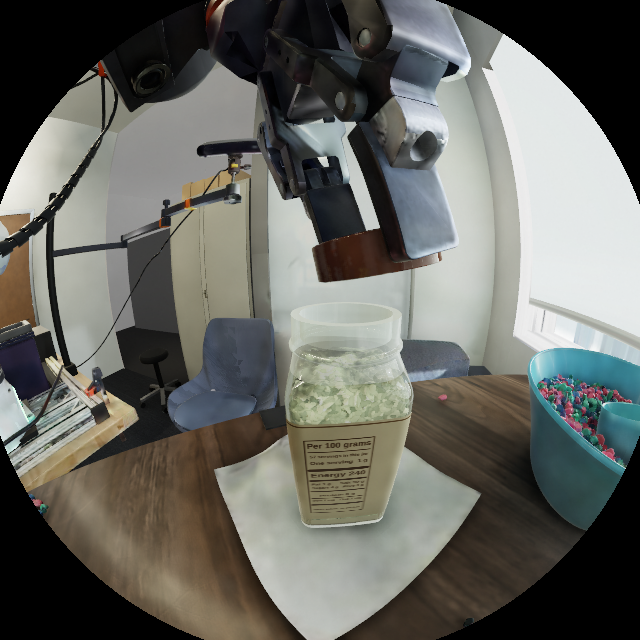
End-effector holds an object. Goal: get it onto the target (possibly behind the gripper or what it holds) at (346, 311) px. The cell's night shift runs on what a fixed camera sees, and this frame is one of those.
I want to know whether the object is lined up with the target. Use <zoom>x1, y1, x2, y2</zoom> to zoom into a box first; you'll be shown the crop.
<zoom>240, 120, 540, 420</zoom>
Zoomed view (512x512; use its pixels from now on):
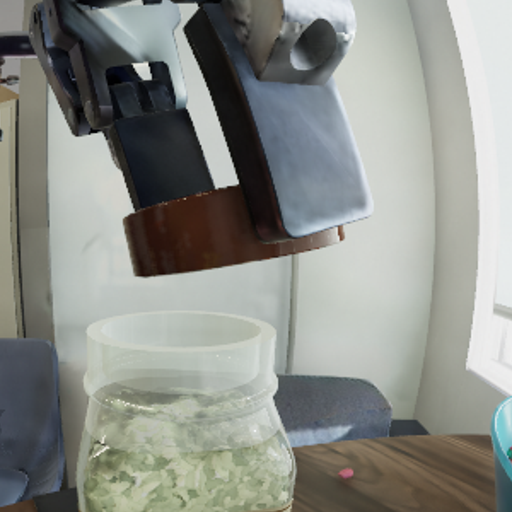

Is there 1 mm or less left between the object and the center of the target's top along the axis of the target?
no

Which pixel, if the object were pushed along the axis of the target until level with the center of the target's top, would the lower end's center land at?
[238, 321]

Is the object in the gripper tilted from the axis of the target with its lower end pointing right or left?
right

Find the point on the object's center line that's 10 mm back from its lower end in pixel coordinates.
[229, 207]

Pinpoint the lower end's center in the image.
[239, 254]

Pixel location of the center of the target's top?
[181, 326]

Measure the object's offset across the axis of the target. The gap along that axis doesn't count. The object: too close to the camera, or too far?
Too far

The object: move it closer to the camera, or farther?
Closer

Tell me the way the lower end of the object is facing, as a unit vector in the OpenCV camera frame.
[0.22, 0.95, 0.24]

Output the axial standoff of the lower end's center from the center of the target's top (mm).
14 mm
